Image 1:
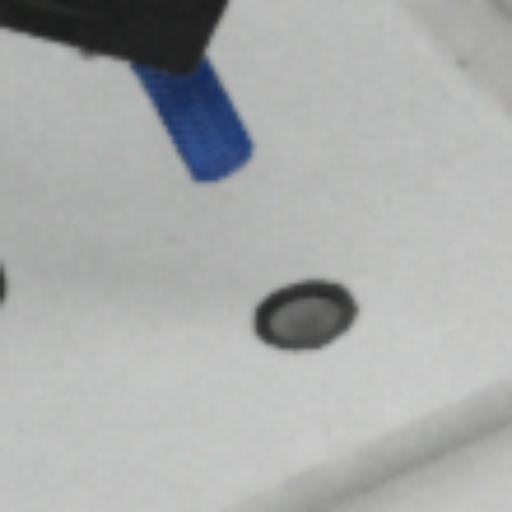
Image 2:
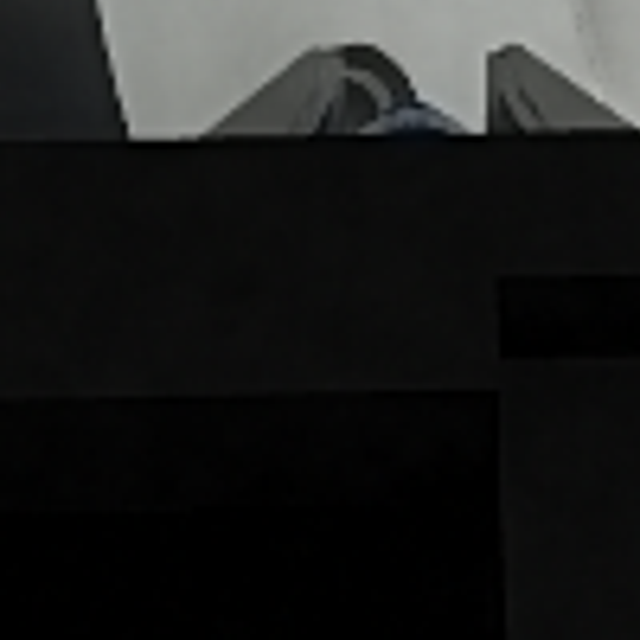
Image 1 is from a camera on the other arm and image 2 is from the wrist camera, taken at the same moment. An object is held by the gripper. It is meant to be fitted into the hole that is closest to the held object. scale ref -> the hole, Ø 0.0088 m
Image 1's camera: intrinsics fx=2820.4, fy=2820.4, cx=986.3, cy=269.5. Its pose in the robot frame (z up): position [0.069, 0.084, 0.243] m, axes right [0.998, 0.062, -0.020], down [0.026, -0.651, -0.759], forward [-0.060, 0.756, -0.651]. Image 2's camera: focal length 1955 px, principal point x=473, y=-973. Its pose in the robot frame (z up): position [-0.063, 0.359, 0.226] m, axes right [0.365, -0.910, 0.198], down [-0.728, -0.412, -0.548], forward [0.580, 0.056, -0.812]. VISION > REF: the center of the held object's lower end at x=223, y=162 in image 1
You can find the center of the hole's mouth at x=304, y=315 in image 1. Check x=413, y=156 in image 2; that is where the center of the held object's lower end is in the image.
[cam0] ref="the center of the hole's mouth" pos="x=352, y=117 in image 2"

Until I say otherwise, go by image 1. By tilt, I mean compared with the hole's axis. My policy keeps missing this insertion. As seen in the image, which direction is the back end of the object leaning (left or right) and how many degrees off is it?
Left, 12 degrees
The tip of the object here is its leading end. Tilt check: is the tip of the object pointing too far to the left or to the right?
right
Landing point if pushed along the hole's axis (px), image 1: x=265, y=331
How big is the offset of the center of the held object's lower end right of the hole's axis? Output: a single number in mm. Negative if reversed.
-5
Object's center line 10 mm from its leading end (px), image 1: x=186, y=91
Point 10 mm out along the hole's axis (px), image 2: x=368, y=107
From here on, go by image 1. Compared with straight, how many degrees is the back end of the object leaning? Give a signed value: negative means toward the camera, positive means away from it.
+10°
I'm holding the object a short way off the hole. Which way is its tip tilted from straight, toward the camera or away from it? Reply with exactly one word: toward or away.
toward
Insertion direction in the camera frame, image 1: [0.02, 0.76, 0.65]
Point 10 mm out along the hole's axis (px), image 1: x=290, y=252
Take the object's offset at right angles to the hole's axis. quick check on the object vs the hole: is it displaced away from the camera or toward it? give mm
toward the camera, 1 mm
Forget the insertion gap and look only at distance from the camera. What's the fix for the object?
Move it away from the camera.
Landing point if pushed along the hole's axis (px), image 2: x=365, y=178
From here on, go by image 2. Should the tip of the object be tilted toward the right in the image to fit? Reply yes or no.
no
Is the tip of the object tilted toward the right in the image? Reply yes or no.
yes
